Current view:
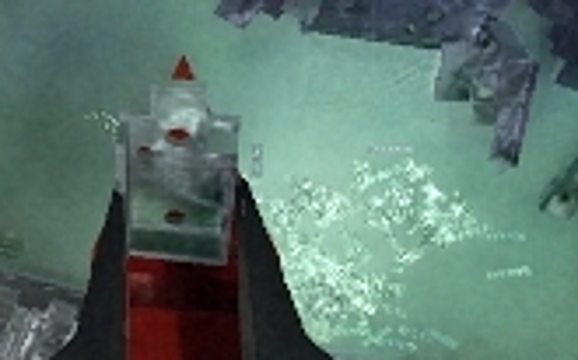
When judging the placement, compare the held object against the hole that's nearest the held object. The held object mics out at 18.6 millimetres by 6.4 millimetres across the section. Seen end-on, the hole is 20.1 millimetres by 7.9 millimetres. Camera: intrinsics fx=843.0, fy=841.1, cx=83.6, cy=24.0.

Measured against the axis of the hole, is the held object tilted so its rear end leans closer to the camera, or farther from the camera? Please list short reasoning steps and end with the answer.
If it were straight, the held object would be seen about 45° from end-on
It's seen about 35° from end-on
Its rear end leans 45 - 35 = 10° closer to the camera, so its leading end points farther from the camera
So: Closer

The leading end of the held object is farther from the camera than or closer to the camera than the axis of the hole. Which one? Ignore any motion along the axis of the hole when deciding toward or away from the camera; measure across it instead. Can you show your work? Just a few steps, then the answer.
Leading end at [174, 244], hole at [186, 293]
Gap along the axis ≈ 8.9 mm
Pushed straight in, it lands at [173, 280]
Its miss has a component of 12.1 px farther from the camera
Scale that way ≈ 4.3 px/mm
Offset = 12.1 / 4.3 = 2.8 mm
So: Farther

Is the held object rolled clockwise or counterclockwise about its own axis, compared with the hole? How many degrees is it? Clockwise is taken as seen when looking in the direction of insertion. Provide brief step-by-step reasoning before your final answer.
Across its leading end, its midline runs from [122, 239] to [228, 250]
Matched to the hole, that would run from [122, 242] to [228, 246]
So it's rolled about 5° clockwise
So: Clockwise, 5 degrees

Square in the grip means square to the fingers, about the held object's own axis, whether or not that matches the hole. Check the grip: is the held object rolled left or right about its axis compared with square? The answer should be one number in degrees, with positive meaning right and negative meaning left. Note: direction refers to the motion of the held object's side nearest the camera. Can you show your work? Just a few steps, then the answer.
Across its leading end, its midline runs from [122, 239] to [228, 250]
Square in the fingers, that would run from [122, 245] to [227, 244]
So it's rolled about 8° left
So: -8

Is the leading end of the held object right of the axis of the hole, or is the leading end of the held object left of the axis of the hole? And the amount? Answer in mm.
Left, 2.4 mm

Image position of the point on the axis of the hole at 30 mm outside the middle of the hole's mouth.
[192, 163]
